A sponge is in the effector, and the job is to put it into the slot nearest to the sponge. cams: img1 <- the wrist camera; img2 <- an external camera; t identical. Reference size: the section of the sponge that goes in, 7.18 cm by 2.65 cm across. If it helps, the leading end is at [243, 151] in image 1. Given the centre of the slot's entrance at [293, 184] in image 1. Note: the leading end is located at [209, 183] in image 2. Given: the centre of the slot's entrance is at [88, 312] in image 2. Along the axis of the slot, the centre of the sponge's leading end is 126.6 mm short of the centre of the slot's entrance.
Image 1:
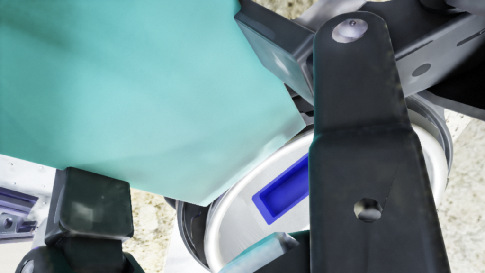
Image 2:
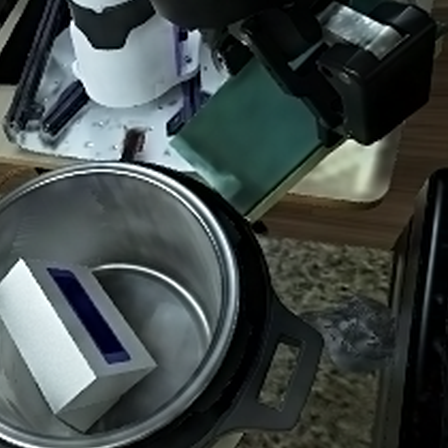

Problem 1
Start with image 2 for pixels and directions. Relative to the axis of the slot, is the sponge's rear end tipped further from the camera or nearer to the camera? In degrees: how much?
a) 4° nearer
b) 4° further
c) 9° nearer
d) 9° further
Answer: b
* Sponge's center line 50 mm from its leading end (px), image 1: [190, 110]
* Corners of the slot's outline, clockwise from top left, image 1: [258, 195], [313, 152], [332, 172], [273, 218]
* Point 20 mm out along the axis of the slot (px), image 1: [289, 180]
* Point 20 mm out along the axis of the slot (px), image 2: [105, 295]
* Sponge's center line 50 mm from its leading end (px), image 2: [272, 120]
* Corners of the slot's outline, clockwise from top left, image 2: [52, 275], [74, 277], [124, 351], [104, 354]
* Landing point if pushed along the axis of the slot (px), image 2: [84, 307]
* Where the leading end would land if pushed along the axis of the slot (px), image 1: [290, 187]
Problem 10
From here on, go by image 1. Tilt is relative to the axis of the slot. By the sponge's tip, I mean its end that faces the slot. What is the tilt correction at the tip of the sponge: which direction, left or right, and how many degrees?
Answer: Left, 3°
